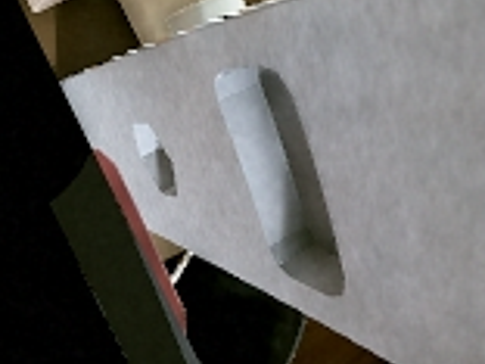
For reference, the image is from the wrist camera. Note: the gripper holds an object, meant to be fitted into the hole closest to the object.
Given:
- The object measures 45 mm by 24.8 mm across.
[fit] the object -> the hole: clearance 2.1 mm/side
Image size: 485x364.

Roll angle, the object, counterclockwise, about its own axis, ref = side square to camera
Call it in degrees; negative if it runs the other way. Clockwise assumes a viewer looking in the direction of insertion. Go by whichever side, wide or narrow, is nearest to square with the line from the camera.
-14

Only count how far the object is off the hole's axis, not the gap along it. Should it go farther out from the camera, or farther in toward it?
Farther in toward the camera, 10.5 mm.

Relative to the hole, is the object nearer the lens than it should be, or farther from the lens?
Farther

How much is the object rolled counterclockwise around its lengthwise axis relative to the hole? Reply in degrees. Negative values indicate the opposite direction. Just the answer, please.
5

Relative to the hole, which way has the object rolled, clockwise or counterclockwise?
counterclockwise

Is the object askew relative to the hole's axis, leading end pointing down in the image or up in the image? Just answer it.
up

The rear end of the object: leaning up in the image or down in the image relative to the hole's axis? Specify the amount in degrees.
2° down

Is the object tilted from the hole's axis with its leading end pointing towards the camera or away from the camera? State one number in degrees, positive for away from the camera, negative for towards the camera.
-1
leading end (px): (142, 236)
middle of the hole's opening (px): (280, 183)
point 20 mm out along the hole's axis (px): (199, 225)
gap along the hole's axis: 28.6 mm
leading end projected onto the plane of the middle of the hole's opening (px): (253, 179)
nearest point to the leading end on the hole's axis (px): (161, 245)
